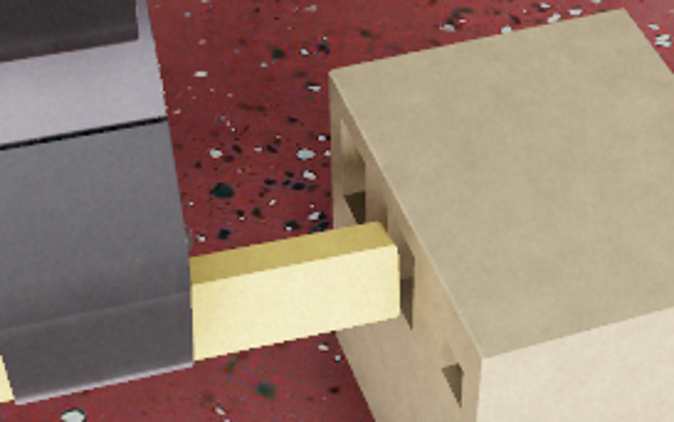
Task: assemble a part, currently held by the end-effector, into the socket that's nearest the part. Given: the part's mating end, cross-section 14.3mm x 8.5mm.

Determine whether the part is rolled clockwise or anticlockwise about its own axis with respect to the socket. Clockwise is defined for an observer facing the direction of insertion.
anticlockwise

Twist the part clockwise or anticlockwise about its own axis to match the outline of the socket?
clockwise

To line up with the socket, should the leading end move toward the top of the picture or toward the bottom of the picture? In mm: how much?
0.7 mm down

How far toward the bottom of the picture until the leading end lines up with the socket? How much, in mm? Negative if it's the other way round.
0.7

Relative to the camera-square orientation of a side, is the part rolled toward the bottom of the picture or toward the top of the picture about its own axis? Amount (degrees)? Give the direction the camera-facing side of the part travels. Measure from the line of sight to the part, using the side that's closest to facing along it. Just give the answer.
33.1 degrees down

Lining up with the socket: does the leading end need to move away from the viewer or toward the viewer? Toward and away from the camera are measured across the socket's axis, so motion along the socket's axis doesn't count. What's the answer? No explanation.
away

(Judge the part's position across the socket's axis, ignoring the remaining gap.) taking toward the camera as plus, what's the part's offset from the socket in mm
+4.8 mm

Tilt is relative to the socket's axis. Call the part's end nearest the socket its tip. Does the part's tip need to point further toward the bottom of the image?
No

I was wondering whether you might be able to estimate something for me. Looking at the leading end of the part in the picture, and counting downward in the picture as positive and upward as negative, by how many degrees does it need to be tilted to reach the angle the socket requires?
-2.5°

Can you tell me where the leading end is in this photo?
(390, 268)

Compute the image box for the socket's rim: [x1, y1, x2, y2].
[386, 205, 414, 333]

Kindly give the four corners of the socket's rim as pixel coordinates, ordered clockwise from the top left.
(387, 205), (414, 257), (412, 333), (386, 282)

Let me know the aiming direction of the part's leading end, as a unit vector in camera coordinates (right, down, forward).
[0.93, -0.22, 0.30]

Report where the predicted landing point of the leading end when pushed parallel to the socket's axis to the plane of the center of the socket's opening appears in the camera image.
(406, 264)

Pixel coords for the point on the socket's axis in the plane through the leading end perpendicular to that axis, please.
(384, 274)
